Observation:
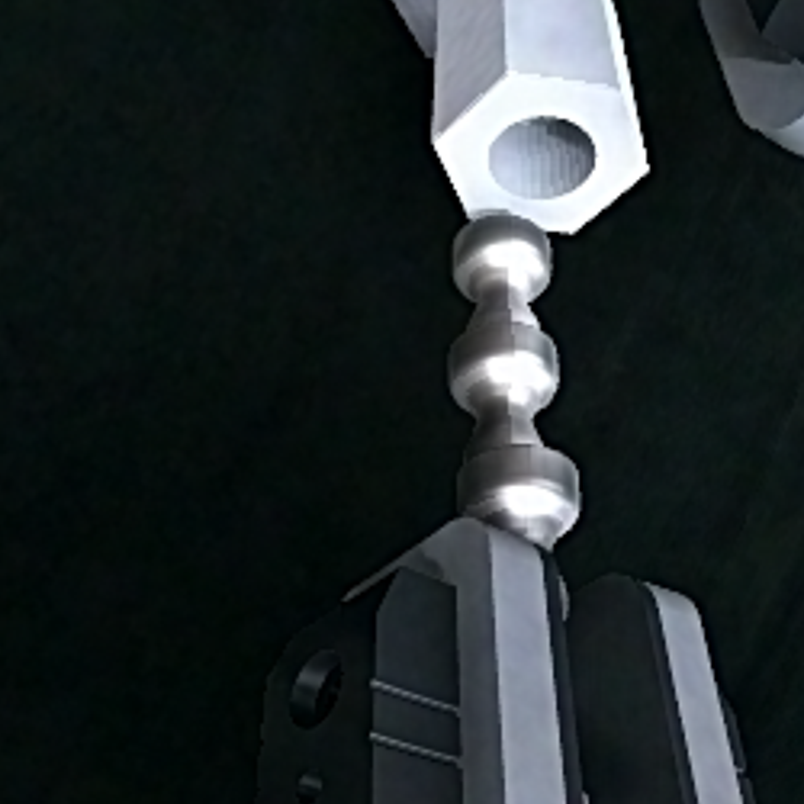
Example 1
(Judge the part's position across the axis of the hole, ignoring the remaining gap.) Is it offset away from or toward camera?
Away
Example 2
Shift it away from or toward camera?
Toward
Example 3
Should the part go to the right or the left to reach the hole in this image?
The right
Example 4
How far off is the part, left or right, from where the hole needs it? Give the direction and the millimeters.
5.0 mm left
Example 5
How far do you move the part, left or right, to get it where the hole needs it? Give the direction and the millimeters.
5.0 mm right
